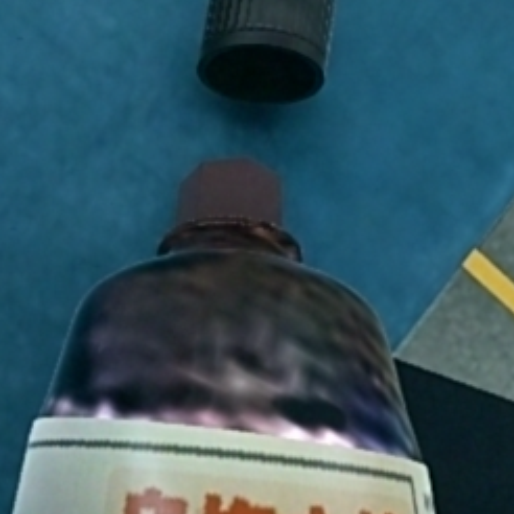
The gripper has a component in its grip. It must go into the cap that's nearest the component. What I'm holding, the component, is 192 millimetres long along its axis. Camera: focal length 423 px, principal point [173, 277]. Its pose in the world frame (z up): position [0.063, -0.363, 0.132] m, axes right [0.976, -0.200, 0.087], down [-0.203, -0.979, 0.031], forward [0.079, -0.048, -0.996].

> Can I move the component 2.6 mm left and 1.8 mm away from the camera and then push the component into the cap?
Not yet. That move goes the wrong way. Swing the component's rear end 5.4° left and 26.7° away from the camera, pivoting on its leading end. Move the component 2.6 mm right and 1.8 mm away from the camera. Then guide it straight in.
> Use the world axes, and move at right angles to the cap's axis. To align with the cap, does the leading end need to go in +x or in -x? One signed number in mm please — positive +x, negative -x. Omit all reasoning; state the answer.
2.7
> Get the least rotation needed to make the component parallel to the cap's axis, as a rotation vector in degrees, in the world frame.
[25, -9, 0]
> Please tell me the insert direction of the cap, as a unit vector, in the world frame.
[0.35, 0.94, -0.02]
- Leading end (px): [231, 193]
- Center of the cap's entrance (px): [259, 78]
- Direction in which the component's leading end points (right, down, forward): [0.09, -0.88, 0.46]
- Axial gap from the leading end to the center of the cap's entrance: 29.1 mm
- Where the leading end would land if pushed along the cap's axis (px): [249, 73]
